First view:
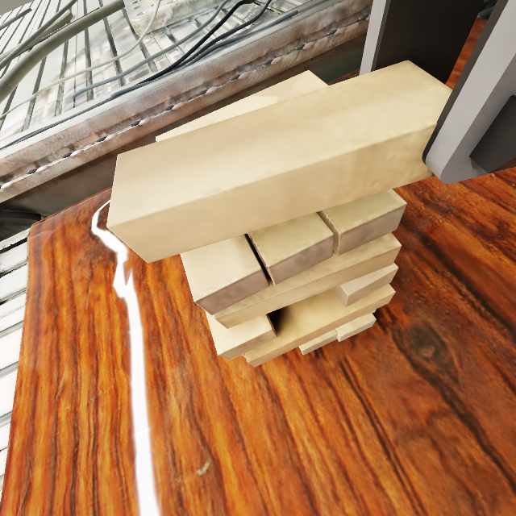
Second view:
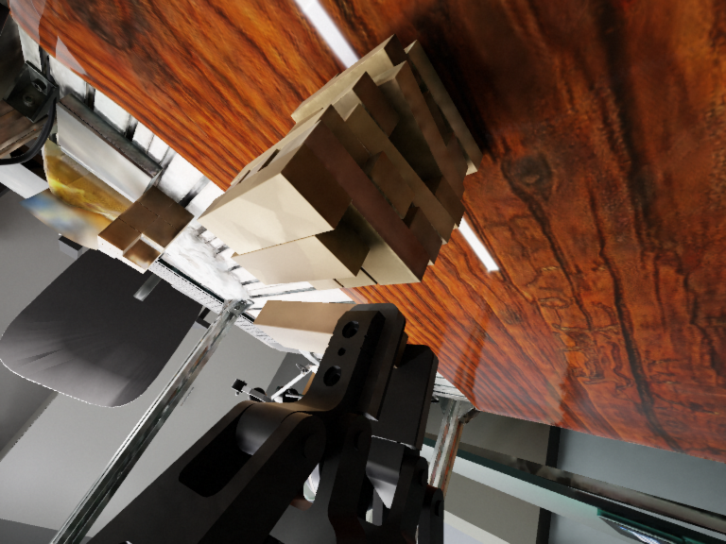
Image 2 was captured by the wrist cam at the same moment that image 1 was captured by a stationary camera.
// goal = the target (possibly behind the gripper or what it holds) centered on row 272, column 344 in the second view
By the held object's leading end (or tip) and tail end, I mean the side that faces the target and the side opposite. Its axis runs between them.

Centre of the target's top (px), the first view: (283, 225)
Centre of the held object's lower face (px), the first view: (279, 186)
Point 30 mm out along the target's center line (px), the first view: (267, 153)
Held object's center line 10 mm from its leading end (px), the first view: (274, 154)
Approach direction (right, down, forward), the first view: [0.22, 0.50, 0.84]
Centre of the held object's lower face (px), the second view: (331, 316)
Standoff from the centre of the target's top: 22.5 mm
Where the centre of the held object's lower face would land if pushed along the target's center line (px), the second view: (350, 278)
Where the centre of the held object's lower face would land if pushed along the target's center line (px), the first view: (289, 235)
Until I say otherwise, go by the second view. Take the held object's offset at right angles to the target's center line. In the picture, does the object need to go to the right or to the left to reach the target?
It needs to go to the left.
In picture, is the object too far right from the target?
Yes
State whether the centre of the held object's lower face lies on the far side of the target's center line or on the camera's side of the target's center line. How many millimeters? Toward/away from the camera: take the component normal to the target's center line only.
2.6 mm to the far side
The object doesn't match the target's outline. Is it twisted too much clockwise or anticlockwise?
clockwise
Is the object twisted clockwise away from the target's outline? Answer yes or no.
Yes
